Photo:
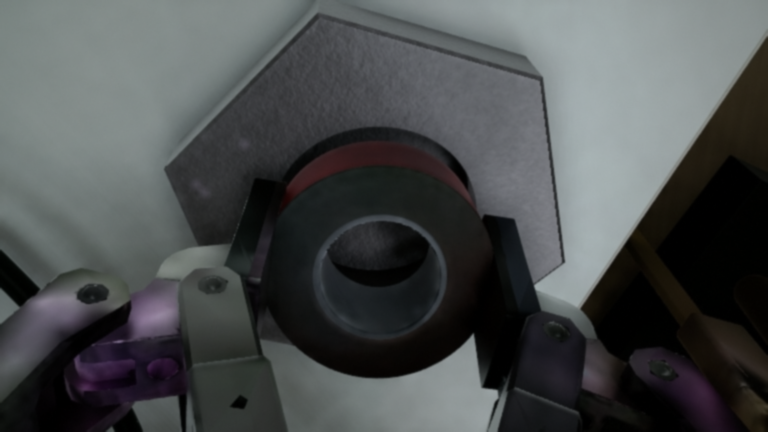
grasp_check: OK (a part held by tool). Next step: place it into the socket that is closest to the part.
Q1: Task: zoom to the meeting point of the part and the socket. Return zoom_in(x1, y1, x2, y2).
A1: zoom_in(200, 0, 540, 340)
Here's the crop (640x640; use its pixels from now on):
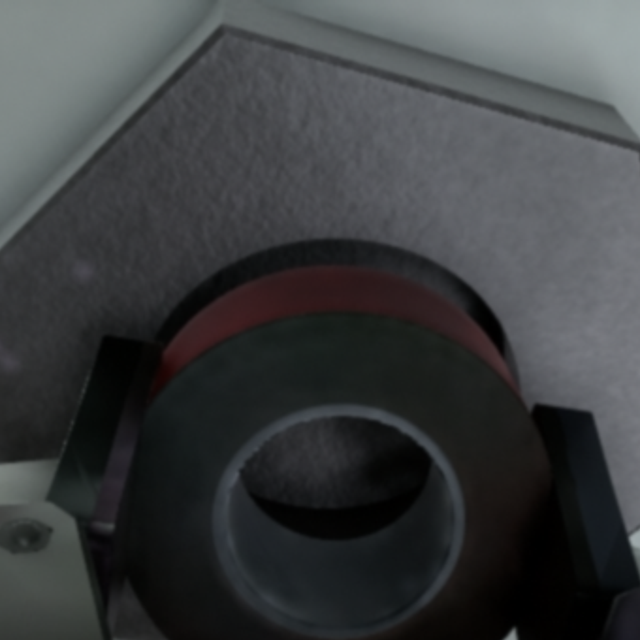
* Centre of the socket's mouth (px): (331, 413)
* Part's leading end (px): (331, 450)
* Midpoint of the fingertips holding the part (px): (339, 423)
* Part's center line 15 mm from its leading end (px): (334, 494)
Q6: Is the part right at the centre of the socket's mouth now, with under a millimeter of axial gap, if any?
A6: No
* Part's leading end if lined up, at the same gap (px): (334, 451)
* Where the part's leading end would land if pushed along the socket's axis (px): (328, 412)
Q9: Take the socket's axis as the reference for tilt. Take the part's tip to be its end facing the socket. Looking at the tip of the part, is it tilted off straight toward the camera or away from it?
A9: Away
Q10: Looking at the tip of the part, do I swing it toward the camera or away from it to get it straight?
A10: Toward
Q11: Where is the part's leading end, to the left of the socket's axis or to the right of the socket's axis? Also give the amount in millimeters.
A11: 0.4 mm left
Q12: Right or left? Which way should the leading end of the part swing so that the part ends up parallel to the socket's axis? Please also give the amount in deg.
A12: 0°
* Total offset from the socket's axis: 0.5 mm
